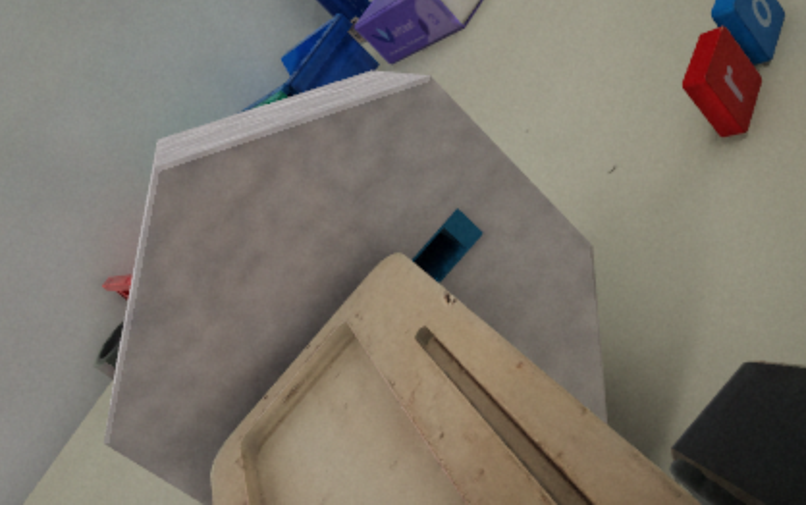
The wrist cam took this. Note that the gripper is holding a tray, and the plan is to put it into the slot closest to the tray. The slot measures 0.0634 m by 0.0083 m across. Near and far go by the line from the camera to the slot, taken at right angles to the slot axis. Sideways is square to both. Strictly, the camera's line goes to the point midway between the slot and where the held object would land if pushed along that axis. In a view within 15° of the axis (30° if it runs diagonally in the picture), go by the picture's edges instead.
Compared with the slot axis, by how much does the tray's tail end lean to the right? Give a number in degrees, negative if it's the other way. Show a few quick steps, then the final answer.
Leading end at (313, 361)
30 mm back along its center line: (346, 433)
If it were straight, that would be at (348, 435)
The difference has a component of 1.0 px to the left
At about 5.61 px/mm, that's 1.0 / 5.61 = 0.2 mm
Its tail end leans asin(0.2 / 30) = 0° that way
Final answer: 0
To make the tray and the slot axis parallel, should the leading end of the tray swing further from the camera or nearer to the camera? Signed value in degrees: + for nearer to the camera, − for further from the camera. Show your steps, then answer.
Leading end at (313, 361)
30 mm back along its center line: (346, 433)
If it were straight, that would be at (348, 435)
The difference has a component of 2.8 px nearer to the camera
At about 4.72 px/mm, that's 2.8 / 4.72 = 0.6 mm
Its tail end leans asin(0.6 / 30) = 1° that way, so its leading end points further from the camera
Final answer: 1
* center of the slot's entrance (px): (366, 338)
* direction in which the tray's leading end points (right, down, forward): [-0.24, -0.19, 0.95]
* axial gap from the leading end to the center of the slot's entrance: 4.9 mm
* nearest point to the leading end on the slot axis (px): (373, 347)
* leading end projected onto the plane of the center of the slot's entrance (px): (309, 352)
